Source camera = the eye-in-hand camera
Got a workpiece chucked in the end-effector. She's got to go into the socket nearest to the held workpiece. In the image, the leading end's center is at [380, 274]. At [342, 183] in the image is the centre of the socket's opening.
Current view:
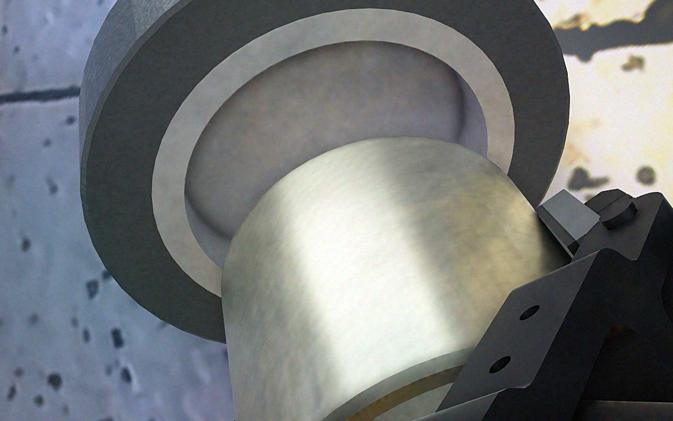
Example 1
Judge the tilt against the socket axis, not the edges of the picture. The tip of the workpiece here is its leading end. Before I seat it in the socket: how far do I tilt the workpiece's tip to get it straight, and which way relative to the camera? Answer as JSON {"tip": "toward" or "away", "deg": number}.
{"tip": "toward", "deg": 8}
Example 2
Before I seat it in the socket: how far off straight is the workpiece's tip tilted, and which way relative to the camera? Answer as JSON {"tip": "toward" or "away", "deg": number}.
{"tip": "away", "deg": 8}
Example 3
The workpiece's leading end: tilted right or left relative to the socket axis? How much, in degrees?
1° right
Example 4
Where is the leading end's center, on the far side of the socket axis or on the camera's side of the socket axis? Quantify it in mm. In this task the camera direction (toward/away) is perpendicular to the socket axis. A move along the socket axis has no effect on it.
13 mm to the far side
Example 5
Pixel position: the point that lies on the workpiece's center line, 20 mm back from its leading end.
[405, 336]
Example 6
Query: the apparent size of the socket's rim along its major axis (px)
315
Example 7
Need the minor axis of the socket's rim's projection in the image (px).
239
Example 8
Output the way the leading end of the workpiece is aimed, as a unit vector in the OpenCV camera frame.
[-0.20, -0.53, 0.83]
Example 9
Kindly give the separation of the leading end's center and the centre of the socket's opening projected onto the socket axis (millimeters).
18
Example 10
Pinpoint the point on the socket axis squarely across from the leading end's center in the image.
[365, 234]
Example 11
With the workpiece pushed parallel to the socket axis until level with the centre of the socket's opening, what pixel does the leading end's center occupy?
[357, 223]
